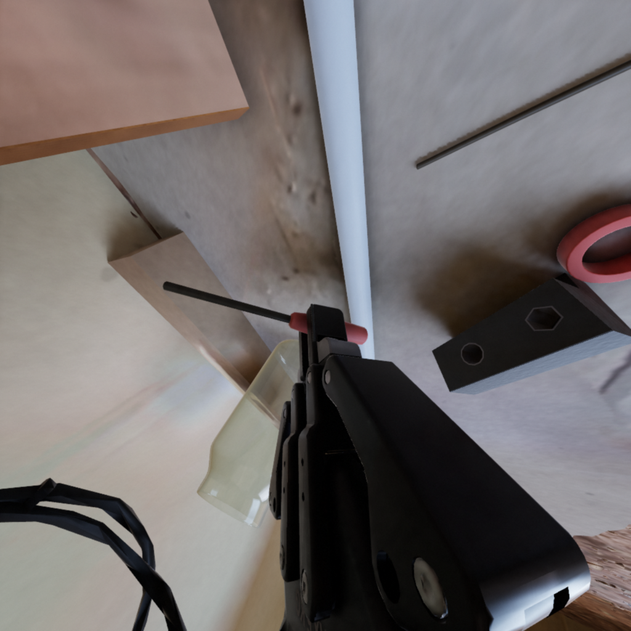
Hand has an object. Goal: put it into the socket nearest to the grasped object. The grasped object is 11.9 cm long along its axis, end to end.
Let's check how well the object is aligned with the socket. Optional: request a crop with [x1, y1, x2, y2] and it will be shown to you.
[280, 180, 560, 460]
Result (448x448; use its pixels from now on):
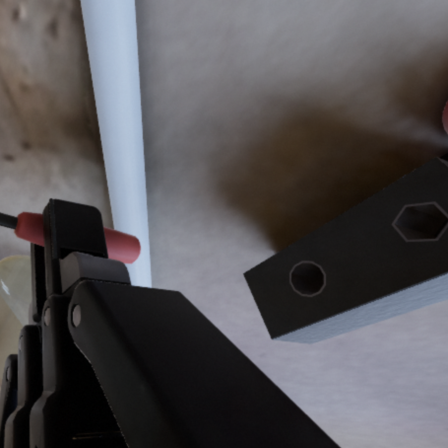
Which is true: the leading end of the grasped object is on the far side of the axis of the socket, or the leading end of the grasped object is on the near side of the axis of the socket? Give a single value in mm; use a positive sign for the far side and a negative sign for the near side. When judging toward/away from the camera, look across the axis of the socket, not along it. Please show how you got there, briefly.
Leading end at (135, 251), socket at (306, 278)
Gap along the axis ≈ 115.1 mm
Pushed straight in, it lands at (328, 287)
Its miss has a component of 22.5 px to the near side
Scale that way ≈ 2.02 px/mm
Offset = 22.5 / 2.02 = 11.1 mm
Answer: -11.1
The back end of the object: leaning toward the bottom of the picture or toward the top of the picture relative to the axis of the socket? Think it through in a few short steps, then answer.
Leading end at (135, 251)
50 mm back along its center line: (20, 222)
If it were straight, that would be at (19, 229)
The difference has a component of 7.3 px toward the top of the picture
At about 2.67 px/mm, that's 7.3 / 2.67 = 2.7 mm
Its back end leans asin(2.7 / 50) = 3° that way, so its leading end points toward the bottom of the picture
Answer: up
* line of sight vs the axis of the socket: 35 degrees
